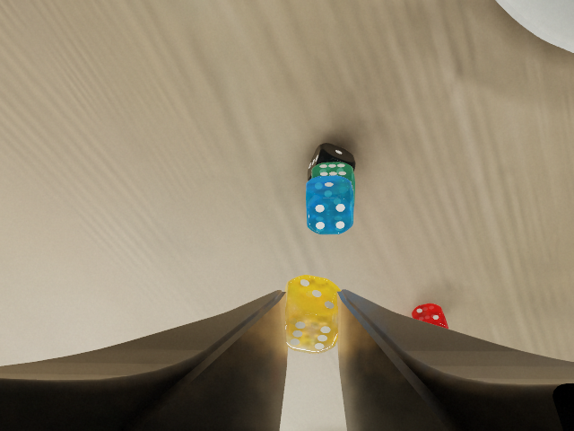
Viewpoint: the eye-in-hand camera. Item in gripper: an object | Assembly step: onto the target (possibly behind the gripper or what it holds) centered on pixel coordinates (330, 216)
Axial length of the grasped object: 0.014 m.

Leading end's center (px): (310, 293)
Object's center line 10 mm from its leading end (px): (310, 322)
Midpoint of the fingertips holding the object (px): (308, 304)
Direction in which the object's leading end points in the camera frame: [0.05, -0.54, 0.84]
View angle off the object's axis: 44°
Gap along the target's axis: 21 mm
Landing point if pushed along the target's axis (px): (309, 247)
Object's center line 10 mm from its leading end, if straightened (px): (310, 322)
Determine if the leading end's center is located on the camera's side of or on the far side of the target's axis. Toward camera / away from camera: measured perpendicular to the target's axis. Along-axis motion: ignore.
Far side
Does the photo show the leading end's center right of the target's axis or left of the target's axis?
Left
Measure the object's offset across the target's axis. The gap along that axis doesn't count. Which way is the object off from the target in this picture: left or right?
left
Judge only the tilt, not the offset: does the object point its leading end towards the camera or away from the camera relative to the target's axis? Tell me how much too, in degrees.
1° towards
